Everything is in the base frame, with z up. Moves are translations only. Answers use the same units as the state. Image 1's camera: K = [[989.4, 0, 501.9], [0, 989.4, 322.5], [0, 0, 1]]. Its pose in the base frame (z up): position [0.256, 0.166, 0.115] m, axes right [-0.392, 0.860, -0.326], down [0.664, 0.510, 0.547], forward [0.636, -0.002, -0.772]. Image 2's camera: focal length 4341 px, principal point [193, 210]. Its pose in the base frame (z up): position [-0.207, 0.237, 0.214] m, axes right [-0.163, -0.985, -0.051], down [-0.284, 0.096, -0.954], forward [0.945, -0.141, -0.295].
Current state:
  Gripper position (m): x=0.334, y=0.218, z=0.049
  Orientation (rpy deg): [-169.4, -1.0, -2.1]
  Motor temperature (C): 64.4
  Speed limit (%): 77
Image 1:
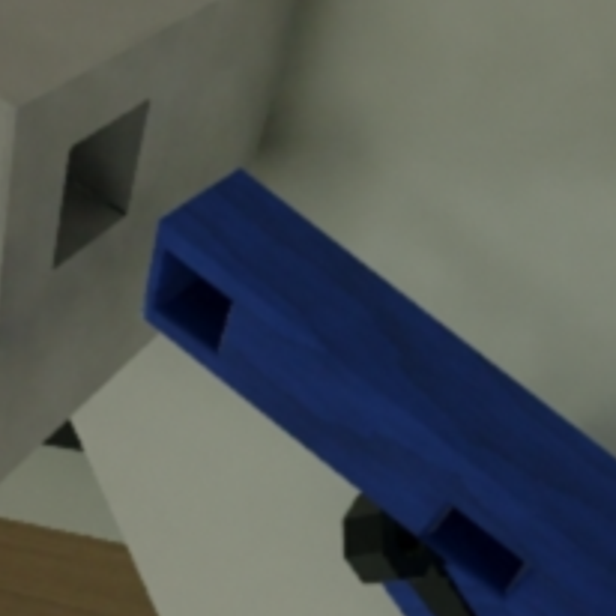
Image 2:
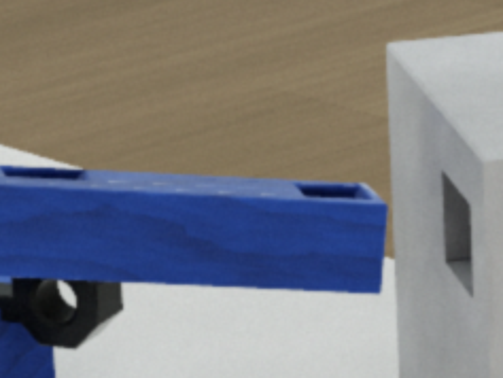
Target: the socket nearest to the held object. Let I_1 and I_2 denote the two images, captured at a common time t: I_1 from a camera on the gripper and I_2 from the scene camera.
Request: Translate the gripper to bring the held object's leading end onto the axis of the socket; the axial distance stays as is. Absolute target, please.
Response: x=0.334, y=0.218, z=0.049
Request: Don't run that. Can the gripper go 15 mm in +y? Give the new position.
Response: x=0.334, y=0.233, z=0.049
